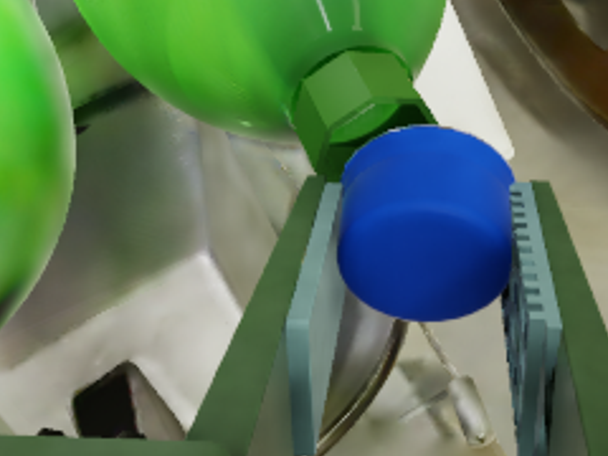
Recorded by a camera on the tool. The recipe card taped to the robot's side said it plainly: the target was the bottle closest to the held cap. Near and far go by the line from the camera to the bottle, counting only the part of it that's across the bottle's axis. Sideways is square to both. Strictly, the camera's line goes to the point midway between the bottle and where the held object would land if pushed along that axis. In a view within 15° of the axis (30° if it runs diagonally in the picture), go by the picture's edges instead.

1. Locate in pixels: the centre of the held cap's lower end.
[428, 193]

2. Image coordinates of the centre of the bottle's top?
[379, 150]

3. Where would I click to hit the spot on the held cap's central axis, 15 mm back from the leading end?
[425, 255]

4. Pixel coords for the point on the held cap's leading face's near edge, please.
[397, 127]

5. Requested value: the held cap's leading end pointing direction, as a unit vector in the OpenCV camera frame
[0.05, -0.70, 0.71]

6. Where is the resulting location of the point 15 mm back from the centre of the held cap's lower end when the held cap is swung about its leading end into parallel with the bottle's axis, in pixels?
[461, 251]

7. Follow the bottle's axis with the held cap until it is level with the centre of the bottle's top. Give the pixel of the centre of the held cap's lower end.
[404, 152]

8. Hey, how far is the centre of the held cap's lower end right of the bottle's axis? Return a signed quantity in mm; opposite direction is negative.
3.7

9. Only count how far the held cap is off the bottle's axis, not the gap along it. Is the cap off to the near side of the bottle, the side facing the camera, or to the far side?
far

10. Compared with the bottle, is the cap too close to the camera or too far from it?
Too far

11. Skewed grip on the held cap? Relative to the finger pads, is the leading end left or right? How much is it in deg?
right, 0.6°
